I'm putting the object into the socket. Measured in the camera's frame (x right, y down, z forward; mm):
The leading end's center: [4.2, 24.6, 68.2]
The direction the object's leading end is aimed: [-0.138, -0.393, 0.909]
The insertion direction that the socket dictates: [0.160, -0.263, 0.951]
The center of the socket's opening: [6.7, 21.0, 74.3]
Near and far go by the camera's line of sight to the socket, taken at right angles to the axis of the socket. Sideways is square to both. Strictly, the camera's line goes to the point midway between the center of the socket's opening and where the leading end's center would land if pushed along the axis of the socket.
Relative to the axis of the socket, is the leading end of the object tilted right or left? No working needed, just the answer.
Left

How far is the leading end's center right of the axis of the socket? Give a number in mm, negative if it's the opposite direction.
-1

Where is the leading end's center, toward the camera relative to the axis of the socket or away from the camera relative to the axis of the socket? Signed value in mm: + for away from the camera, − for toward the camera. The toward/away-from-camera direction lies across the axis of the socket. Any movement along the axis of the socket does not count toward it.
+2

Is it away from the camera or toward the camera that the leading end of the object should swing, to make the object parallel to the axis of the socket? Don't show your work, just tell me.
Away
